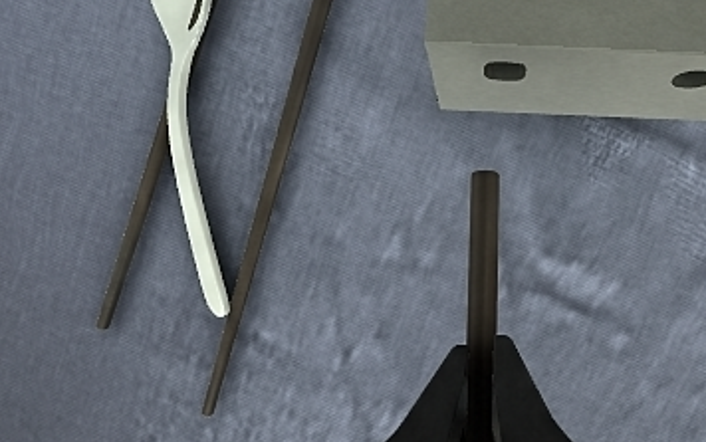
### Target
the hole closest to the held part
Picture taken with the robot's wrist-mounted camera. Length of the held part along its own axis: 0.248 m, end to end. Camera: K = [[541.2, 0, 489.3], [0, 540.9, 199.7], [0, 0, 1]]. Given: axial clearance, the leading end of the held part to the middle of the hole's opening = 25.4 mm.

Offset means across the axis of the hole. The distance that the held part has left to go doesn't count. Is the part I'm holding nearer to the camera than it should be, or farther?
It's nearer than it should be.
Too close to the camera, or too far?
Too close.
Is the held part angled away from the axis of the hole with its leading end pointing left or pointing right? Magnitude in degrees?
1° left
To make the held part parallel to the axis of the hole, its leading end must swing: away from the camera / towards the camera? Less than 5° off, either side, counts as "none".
none
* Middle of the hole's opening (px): [504, 71]
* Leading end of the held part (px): [485, 173]
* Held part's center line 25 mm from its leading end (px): [482, 288]
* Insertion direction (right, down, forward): [0.04, -0.98, 0.20]
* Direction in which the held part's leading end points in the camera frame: [0.02, -0.98, 0.22]
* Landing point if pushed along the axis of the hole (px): [489, 65]
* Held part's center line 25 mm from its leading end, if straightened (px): [479, 288]
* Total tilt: 1°
